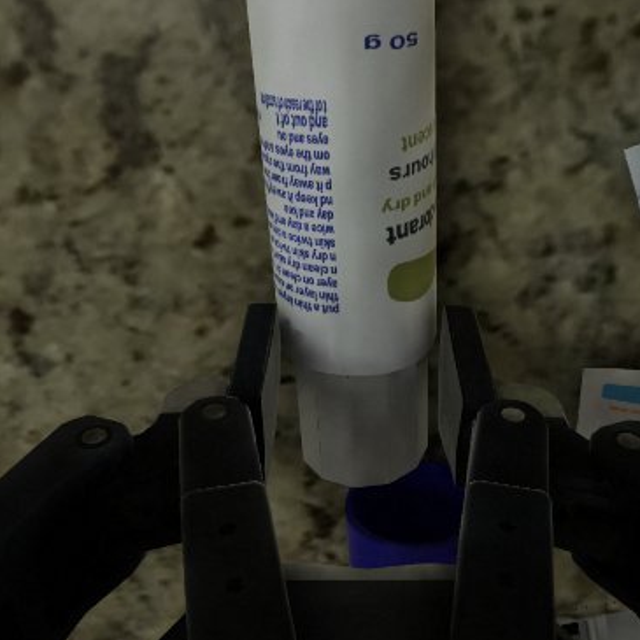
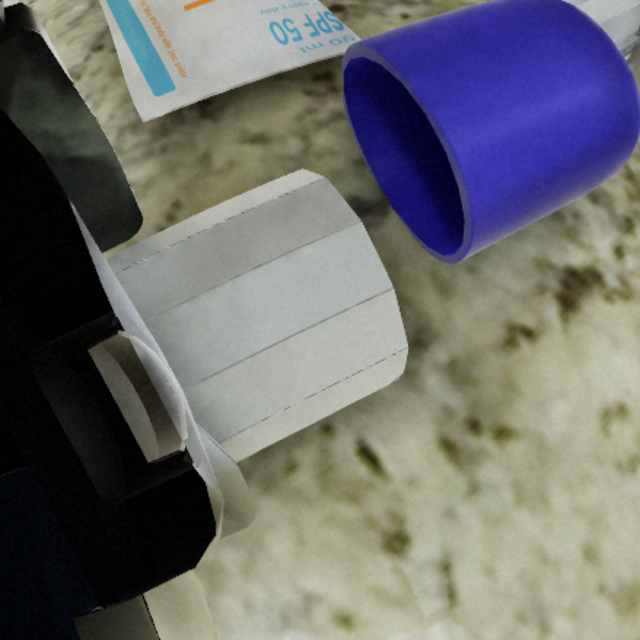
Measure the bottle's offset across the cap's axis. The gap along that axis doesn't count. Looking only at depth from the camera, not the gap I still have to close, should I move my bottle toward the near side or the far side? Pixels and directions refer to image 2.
Toward the far side.
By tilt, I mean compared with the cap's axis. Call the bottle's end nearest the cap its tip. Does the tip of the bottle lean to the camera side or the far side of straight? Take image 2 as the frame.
It leans to the far side, by 7°.
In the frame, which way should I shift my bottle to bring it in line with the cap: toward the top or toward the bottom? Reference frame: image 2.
top
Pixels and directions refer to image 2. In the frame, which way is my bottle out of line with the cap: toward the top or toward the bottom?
bottom
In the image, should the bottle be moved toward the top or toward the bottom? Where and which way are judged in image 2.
Top
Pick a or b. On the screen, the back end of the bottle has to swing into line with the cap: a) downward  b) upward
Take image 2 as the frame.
a
